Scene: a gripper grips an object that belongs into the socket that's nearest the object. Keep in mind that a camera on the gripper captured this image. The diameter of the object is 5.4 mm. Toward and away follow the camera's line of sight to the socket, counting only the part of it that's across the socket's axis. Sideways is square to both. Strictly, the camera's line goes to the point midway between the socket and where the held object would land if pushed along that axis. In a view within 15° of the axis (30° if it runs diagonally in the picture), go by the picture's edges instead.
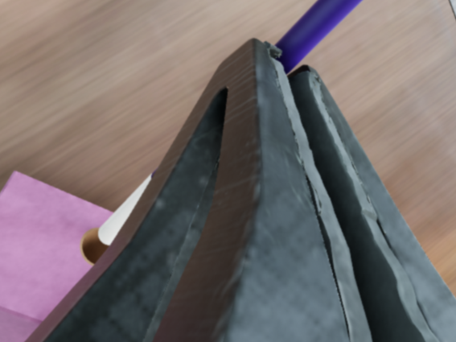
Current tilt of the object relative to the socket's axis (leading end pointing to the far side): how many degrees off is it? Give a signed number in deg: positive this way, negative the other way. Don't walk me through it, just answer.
0

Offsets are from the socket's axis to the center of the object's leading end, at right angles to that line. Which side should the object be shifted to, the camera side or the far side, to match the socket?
The camera side, 3.3 mm.

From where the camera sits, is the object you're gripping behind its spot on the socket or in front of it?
Behind
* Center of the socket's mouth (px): x=100, y=246
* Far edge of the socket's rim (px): x=110, y=233
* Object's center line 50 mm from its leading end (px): x=223, y=117
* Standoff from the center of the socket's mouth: 1.0 mm
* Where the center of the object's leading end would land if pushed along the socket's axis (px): x=106, y=236
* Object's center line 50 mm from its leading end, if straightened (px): x=207, y=102
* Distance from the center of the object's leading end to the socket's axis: 3.3 mm
